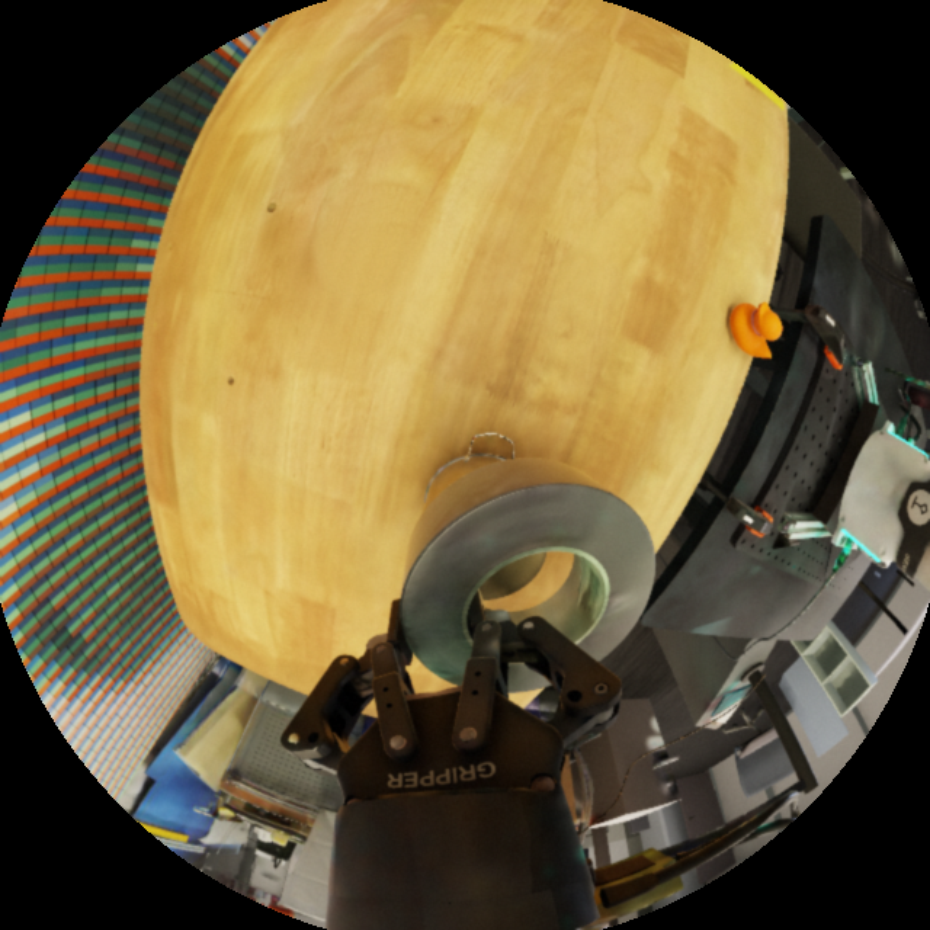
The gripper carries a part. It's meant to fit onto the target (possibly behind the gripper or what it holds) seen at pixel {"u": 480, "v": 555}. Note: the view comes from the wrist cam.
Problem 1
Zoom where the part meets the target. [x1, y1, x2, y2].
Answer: [280, 400, 680, 800]
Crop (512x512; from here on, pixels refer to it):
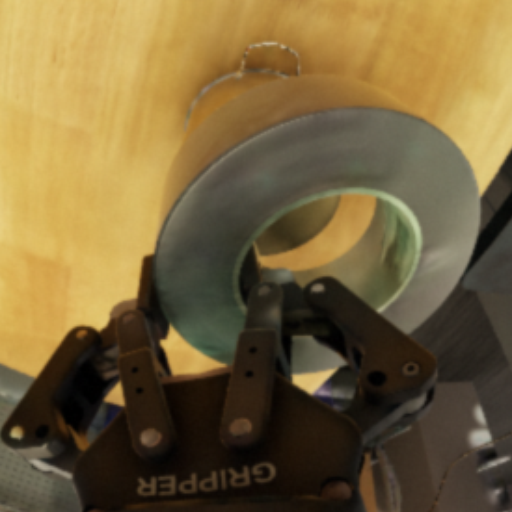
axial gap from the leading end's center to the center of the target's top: 16 mm
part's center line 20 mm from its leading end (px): (315, 236)
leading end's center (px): (305, 213)
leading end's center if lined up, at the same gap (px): (256, 218)
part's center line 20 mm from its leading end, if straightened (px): (309, 240)
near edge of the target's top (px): (247, 123)
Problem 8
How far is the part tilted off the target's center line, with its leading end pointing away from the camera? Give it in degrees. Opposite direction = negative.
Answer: 6
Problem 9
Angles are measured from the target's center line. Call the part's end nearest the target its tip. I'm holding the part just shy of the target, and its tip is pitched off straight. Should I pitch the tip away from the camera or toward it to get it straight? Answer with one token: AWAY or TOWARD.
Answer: TOWARD
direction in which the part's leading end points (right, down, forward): [-0.09, -0.26, 0.96]
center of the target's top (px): (256, 198)
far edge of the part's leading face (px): (310, 309)
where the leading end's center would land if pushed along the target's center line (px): (302, 193)
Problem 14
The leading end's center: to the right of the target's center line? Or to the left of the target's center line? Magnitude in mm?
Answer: right, 24 mm
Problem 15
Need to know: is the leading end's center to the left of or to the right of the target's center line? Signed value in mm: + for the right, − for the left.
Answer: 24
